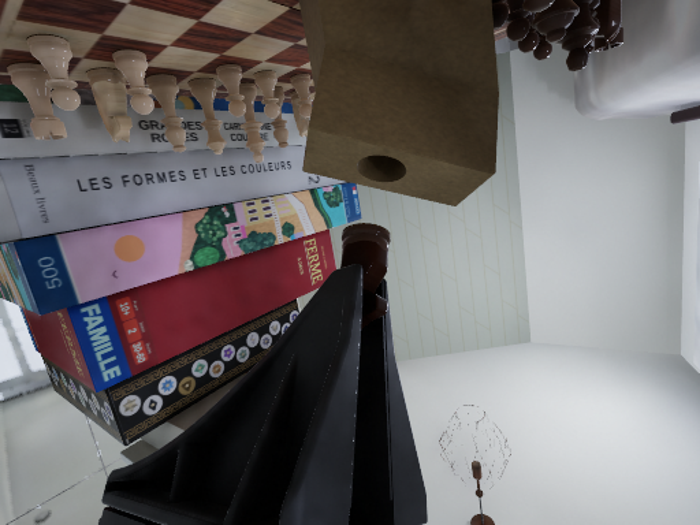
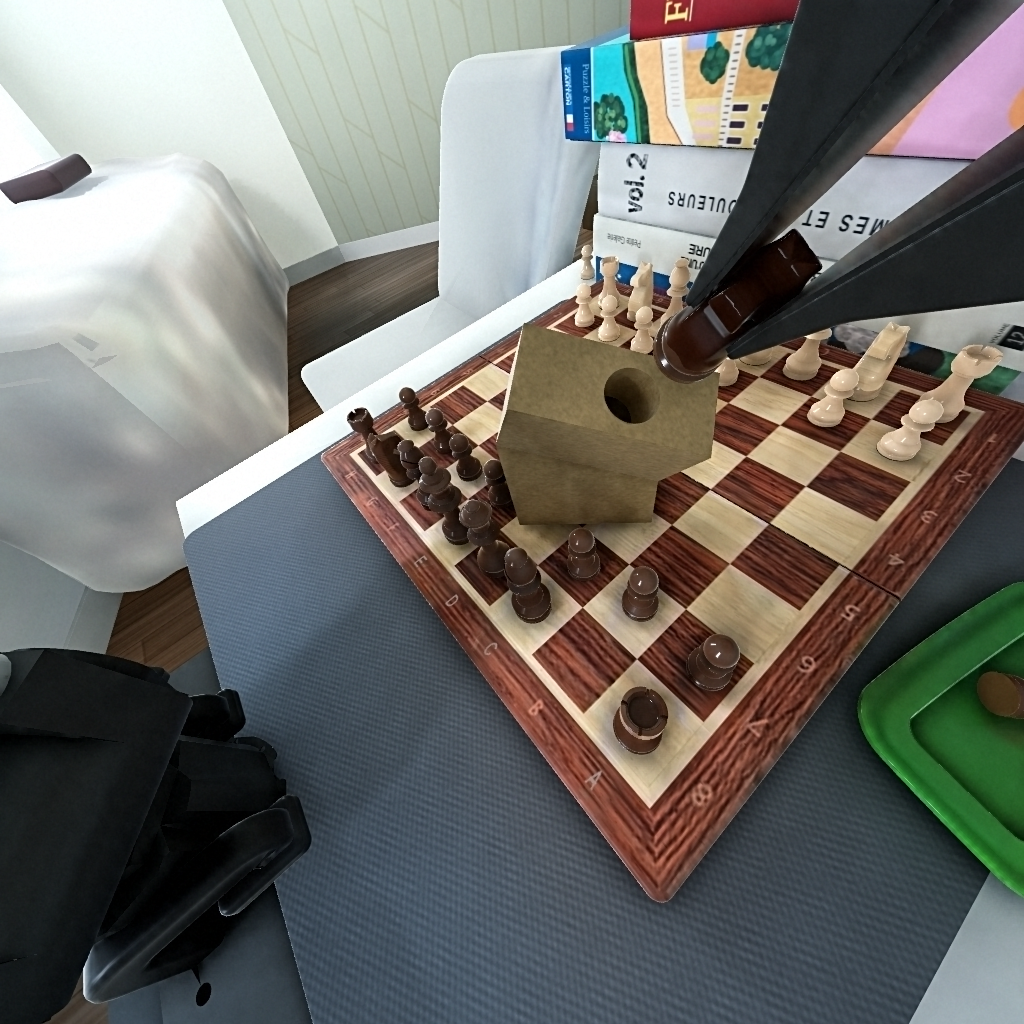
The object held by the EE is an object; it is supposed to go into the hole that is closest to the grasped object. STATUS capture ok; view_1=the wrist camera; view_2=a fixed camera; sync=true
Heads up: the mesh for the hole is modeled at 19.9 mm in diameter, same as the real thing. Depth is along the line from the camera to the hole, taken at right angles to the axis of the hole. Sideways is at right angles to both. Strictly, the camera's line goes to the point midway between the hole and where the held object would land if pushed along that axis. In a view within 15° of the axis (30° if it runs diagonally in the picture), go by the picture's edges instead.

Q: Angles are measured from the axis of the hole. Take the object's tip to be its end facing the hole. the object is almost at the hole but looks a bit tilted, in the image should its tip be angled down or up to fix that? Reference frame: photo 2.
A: its tip should be angled down.
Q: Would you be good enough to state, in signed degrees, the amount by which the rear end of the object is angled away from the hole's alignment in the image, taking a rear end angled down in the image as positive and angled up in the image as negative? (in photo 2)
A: +2°
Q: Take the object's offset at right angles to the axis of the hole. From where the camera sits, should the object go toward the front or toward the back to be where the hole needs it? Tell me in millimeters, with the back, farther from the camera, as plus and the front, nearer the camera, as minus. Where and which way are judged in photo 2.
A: -1.7 mm
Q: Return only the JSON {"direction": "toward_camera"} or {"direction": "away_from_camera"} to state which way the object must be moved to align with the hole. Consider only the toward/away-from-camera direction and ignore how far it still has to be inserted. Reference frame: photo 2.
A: {"direction": "toward_camera"}
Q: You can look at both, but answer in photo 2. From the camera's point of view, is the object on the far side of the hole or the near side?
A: The far side
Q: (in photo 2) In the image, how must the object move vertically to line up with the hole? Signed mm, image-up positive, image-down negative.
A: +1.5 mm
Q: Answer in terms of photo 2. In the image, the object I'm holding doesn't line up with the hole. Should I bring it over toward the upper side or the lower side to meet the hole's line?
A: upper
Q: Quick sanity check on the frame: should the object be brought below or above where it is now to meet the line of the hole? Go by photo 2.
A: Above
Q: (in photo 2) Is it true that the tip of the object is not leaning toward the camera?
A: Yes
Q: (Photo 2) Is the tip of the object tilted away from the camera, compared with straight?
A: Yes
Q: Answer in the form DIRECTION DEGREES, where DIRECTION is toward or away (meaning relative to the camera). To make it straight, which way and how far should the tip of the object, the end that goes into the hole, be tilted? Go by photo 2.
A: toward 8
